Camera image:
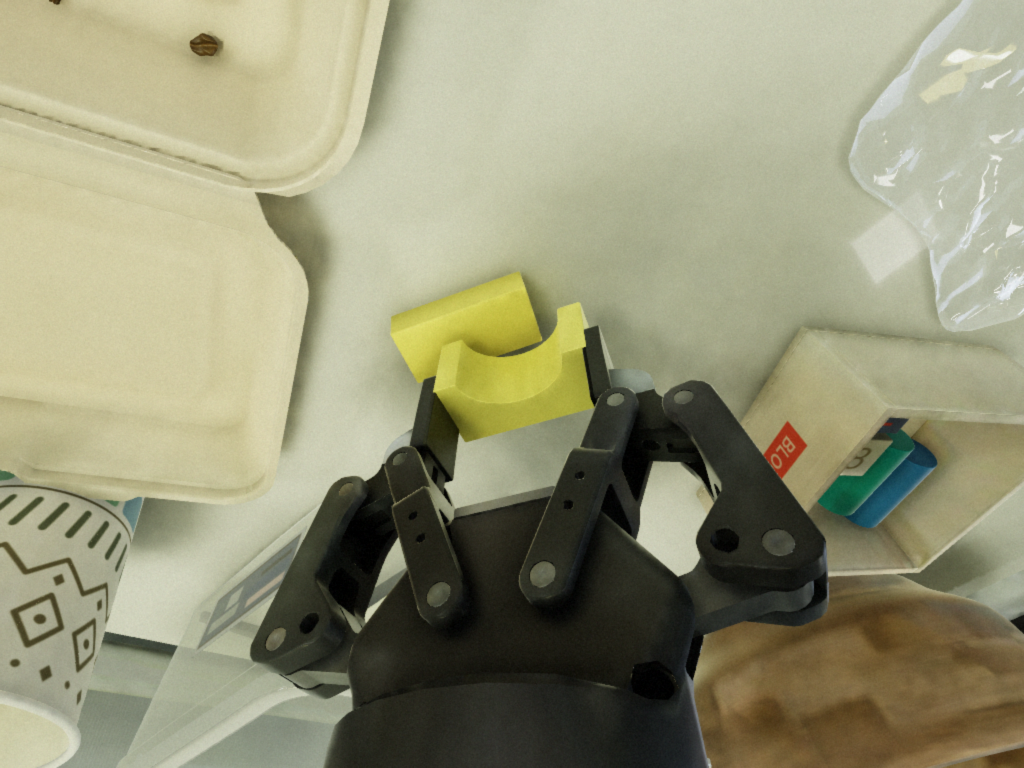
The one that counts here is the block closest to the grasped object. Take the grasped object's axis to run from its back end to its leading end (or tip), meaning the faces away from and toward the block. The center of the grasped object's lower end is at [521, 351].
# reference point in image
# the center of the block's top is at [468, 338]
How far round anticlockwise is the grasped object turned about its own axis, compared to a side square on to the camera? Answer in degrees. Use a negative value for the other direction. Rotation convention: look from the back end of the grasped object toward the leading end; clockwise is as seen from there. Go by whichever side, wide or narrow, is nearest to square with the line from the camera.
21.2

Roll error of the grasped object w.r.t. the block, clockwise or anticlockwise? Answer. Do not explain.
anticlockwise

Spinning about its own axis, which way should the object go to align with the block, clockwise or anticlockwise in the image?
It should go clockwise.

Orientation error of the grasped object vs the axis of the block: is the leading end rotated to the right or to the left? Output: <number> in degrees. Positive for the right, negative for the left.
9.8

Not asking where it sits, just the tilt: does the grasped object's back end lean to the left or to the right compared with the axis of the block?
left

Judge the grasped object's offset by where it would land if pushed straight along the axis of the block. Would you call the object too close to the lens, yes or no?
No

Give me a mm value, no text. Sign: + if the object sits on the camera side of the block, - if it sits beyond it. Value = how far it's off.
-4

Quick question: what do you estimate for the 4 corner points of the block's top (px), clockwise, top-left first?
[388, 334], [525, 286], [543, 341], [417, 384]

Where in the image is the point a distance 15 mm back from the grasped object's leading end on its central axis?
[521, 374]

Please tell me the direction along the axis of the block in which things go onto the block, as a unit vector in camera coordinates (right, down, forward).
[-0.16, -0.63, 0.76]

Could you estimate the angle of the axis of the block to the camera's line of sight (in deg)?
34.8°

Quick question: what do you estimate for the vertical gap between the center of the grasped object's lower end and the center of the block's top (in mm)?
13 mm

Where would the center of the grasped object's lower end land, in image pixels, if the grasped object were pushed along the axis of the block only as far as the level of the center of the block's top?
[516, 334]

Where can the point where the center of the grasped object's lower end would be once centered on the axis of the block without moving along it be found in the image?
[471, 355]

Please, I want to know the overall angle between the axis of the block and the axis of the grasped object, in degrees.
9.9°
